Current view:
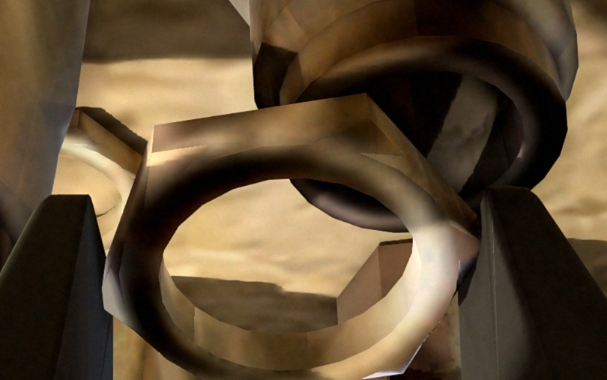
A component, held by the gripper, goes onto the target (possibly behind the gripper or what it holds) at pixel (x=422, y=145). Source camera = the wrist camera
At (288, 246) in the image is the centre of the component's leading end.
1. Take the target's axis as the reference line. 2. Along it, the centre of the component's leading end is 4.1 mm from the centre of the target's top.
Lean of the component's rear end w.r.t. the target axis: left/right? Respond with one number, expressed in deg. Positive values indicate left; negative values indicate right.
-2

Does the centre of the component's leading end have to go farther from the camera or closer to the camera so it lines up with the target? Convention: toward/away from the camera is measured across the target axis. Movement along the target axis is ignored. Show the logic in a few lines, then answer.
Leading end at (288, 246), target at (422, 145)
Gap along the axis ≈ 4.1 mm
Pushed straight on, it lands at (287, 204)
Its miss has a component of 48.2 px farther from the camera
Scale that way ≈ 8.62 px/mm
Offset = 48.2 / 8.62 = 5.6 mm
So: Closer

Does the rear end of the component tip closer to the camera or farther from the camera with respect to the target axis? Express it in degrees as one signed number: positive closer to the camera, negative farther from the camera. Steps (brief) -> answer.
Leading end at (288, 246)
10 mm back along its center line: (295, 341)
If it were straight, that would be at (292, 359)
The difference has a component of 14.9 px closer to the camera
At about 7.6 px/mm, that's 14.9 / 7.6 = 2.0 mm
Its rear end leans asin(2.0 / 10) = 12° that way, so its leading end points farther from the camera
So: 12
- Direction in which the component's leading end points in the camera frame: [-0.07, -0.67, 0.74]
